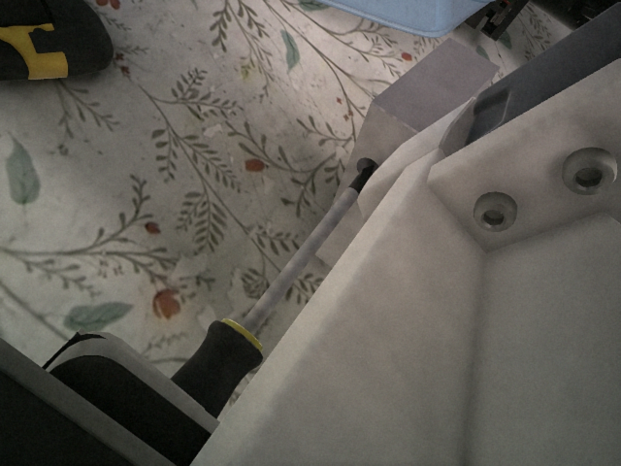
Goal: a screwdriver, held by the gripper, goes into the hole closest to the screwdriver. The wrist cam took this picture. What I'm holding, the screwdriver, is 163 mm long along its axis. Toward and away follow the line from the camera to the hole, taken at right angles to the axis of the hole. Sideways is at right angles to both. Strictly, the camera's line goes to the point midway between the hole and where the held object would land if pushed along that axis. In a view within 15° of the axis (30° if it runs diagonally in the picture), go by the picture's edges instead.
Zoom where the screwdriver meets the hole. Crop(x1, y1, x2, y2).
crop(310, 120, 410, 220)
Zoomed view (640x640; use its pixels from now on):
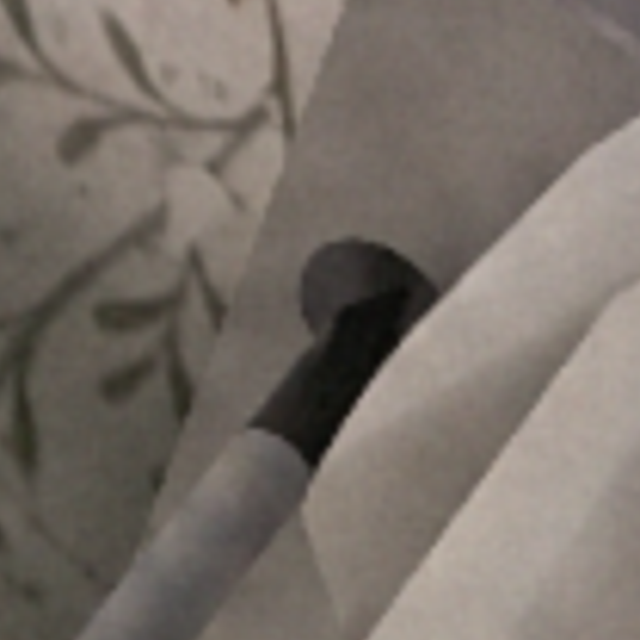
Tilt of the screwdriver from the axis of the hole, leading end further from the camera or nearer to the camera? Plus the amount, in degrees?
7.6 degrees nearer
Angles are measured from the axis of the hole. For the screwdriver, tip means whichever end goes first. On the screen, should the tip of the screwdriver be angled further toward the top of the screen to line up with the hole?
No
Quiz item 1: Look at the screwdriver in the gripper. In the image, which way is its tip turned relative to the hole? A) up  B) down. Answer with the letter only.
A
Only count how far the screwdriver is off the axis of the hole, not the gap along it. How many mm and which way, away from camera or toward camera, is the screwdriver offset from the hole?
4.1 mm toward the camera.
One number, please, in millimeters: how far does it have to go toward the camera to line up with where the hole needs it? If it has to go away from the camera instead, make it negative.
-4.1 mm
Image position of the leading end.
[403, 292]
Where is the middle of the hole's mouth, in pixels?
[374, 317]
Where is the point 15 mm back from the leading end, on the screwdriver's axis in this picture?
[268, 467]
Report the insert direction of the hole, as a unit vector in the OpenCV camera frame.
[0.60, -0.59, 0.54]
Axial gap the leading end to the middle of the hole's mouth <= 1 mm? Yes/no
Yes
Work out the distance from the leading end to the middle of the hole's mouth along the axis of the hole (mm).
0.9
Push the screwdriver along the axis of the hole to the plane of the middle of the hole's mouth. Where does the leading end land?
[411, 284]
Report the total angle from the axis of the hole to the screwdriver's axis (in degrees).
10.1
